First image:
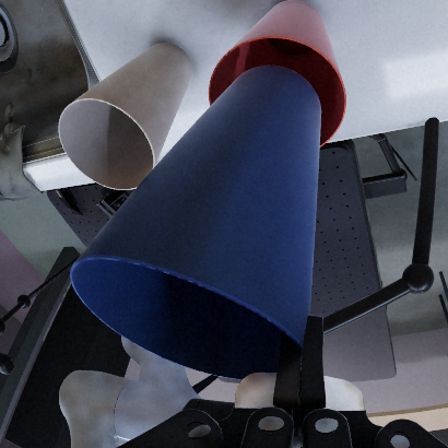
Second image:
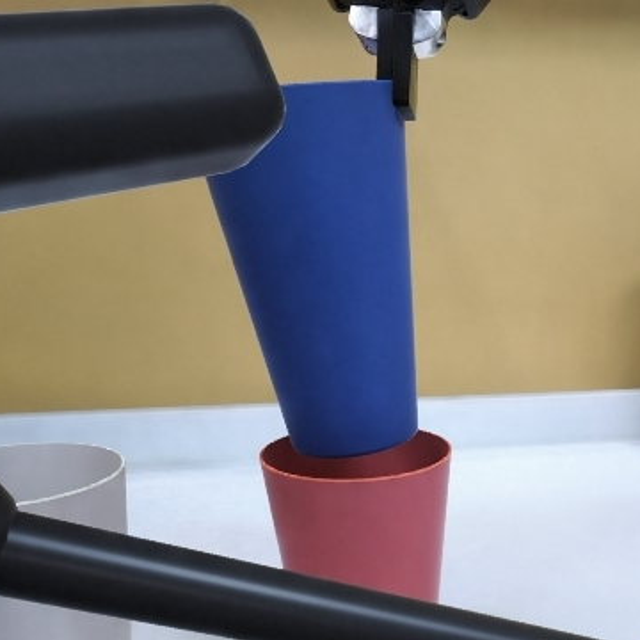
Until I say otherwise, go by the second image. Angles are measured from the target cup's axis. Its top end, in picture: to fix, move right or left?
right
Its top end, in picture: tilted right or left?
left
